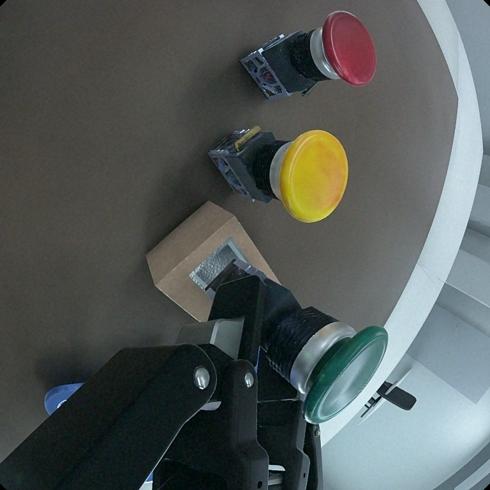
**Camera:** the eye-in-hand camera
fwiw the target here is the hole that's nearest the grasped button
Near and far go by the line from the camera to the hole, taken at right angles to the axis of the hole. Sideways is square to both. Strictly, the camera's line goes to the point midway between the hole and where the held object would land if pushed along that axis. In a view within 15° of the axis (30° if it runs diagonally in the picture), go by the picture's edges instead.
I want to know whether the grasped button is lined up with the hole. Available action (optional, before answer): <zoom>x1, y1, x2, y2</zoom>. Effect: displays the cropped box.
<zoom>140, 190, 440, 490</zoom>
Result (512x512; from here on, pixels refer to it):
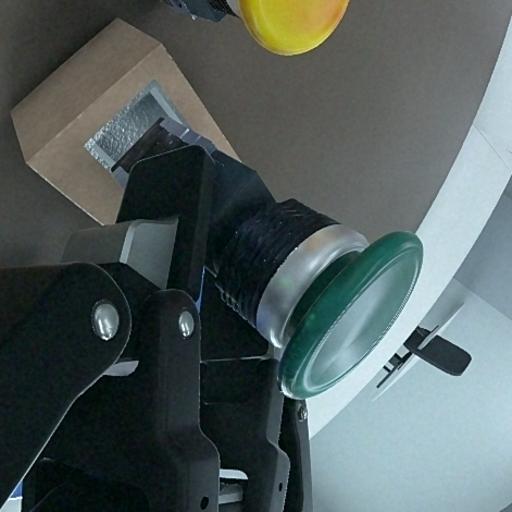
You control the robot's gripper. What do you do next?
Tilt the grasped button's rear end 5° left and 6° farther from the camera, pivoting on its leading end. Shift the grasped button 0.23 cm right. Then guide it straight in.
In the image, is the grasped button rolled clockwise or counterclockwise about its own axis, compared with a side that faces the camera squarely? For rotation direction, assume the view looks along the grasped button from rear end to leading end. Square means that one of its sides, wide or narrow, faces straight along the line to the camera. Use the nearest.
Clockwise
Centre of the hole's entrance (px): [153, 152]
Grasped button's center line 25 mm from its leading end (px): [209, 212]
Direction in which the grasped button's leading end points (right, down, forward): [-0.50, -0.23, 0.83]
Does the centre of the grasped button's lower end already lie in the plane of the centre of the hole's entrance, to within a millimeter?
No
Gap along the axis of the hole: 1.20 cm
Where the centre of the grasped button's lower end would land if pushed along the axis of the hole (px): [149, 157]
